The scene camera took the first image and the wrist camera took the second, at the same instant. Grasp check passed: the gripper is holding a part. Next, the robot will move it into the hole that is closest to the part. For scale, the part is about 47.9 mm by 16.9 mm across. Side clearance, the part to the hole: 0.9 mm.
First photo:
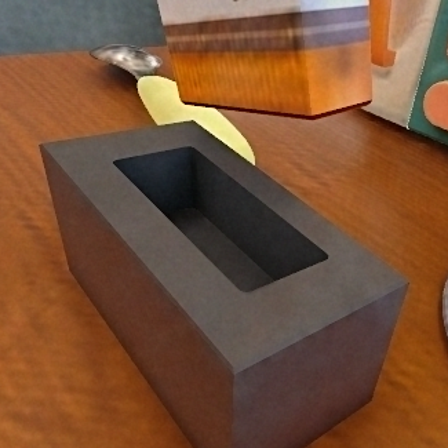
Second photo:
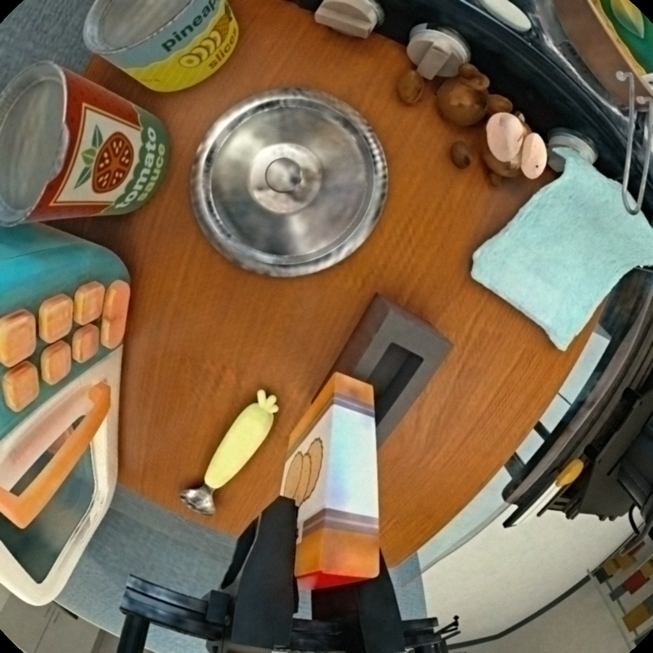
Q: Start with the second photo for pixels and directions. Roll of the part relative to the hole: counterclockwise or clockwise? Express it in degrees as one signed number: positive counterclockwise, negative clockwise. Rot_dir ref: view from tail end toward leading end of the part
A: 2

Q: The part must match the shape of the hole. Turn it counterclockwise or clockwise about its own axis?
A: clockwise

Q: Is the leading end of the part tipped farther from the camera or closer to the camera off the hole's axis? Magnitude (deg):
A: closer, 15 degrees

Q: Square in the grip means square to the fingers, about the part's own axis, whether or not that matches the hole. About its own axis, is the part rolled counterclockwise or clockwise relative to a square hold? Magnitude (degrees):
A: counterclockwise, 3 degrees

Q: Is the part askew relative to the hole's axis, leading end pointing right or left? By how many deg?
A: right, 8 degrees

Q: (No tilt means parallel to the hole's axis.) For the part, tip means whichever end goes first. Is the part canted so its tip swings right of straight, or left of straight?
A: Right
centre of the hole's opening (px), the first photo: (212, 205)
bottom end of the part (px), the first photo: (267, 105)
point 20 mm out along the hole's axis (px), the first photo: (211, 103)
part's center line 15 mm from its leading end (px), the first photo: (256, 28)
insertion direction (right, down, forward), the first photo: [-0.15, 0.77, 0.62]
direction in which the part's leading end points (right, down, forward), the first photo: [0.08, 0.87, 0.48]
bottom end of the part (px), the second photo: (327, 411)
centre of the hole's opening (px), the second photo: (379, 393)
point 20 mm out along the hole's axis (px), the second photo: (387, 418)
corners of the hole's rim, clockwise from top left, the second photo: (391, 341), (424, 358), (368, 437), (336, 424)
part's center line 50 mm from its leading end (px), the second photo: (318, 522)
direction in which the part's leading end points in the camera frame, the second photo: [0.07, -0.56, 0.82]
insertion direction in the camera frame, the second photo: [-0.02, -0.31, 0.95]
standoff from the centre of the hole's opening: 12.5 mm
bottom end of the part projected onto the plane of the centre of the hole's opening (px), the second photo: (327, 396)
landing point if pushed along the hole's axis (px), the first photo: (264, 158)
